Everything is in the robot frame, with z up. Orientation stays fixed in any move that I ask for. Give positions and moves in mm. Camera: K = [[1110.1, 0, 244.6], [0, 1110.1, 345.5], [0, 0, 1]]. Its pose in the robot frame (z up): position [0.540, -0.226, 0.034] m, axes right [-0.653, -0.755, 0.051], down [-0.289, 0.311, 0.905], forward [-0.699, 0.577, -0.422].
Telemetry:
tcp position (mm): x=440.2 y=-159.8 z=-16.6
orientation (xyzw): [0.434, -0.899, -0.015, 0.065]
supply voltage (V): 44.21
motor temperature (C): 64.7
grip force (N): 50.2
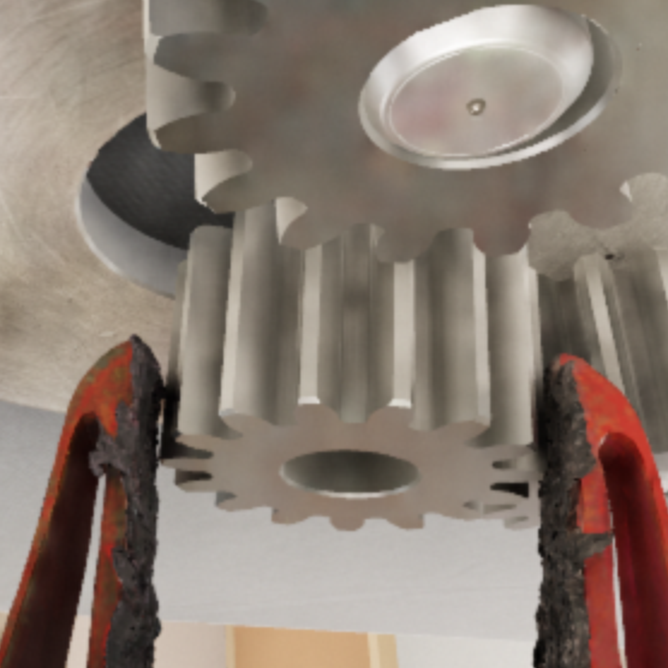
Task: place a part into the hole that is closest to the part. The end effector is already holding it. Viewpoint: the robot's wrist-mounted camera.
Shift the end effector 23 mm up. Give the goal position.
x=440.2 y=-159.8 z=6.4

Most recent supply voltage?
44.21 V
